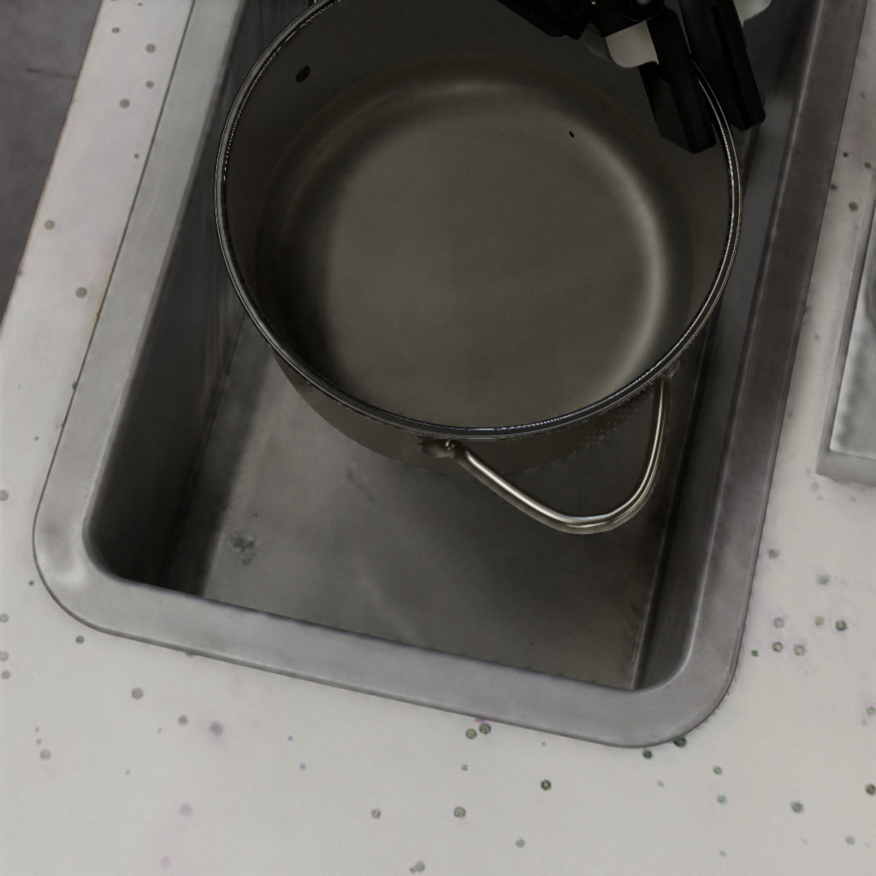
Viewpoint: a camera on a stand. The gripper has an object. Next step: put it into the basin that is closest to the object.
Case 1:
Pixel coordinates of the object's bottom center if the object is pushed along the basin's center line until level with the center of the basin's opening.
(473, 285)
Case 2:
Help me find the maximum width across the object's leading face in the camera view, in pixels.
387
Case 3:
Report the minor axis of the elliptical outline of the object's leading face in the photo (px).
358
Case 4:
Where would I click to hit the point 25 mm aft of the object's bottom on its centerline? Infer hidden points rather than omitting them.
(475, 241)
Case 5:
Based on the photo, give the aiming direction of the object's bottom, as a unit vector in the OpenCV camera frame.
[-0.01, 0.29, 0.96]
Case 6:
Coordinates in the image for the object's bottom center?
(473, 275)
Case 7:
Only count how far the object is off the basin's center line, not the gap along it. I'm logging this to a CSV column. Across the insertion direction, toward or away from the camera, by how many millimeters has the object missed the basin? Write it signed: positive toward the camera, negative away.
11
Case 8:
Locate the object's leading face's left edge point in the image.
(279, 274)
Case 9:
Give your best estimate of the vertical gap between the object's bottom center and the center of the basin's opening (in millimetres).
7
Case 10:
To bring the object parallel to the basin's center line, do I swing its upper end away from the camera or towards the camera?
away
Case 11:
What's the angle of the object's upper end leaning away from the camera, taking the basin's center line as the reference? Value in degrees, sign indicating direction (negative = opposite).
-4
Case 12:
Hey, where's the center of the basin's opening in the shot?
(468, 247)
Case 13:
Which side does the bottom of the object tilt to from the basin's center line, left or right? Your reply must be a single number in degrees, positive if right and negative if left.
-1
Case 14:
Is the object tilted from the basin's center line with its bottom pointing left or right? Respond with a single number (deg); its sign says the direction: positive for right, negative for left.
-1
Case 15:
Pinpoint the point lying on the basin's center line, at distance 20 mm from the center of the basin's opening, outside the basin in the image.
(468, 215)
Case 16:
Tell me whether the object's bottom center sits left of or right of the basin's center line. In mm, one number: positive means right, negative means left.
1
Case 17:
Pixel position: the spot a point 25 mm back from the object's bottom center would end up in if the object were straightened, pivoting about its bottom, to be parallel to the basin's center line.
(473, 235)
